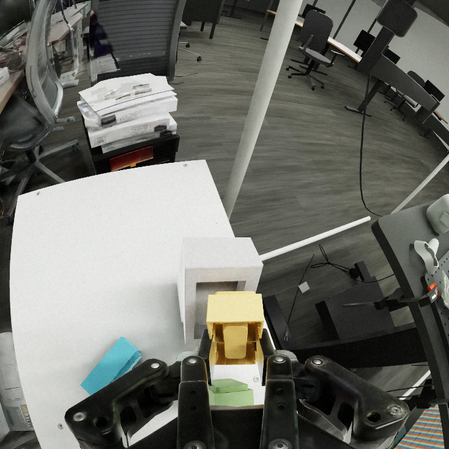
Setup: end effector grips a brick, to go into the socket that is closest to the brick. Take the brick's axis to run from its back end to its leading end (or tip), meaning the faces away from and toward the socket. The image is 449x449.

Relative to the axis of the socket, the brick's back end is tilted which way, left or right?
Left
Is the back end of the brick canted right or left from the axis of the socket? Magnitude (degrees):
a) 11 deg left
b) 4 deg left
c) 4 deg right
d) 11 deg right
a
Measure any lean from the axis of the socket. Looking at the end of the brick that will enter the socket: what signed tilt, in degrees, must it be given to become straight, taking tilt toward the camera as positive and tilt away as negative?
-2°
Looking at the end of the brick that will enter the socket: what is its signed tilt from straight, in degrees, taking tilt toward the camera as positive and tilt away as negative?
2°
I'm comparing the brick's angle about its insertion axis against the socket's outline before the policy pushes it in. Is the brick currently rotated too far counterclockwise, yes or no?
Yes.
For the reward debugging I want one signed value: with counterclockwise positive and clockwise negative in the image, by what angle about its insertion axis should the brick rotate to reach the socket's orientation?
-9°
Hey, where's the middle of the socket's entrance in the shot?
[216, 313]
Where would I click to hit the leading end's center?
[234, 317]
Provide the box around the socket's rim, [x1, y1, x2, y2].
[193, 280, 246, 339]
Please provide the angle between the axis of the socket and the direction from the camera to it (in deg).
52
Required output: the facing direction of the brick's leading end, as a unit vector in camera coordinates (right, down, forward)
[0.00, -0.66, 0.75]
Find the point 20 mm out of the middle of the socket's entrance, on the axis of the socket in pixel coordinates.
[221, 336]
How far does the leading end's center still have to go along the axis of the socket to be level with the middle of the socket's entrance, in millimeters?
6.2 mm
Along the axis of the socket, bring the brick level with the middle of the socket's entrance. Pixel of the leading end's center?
[233, 310]
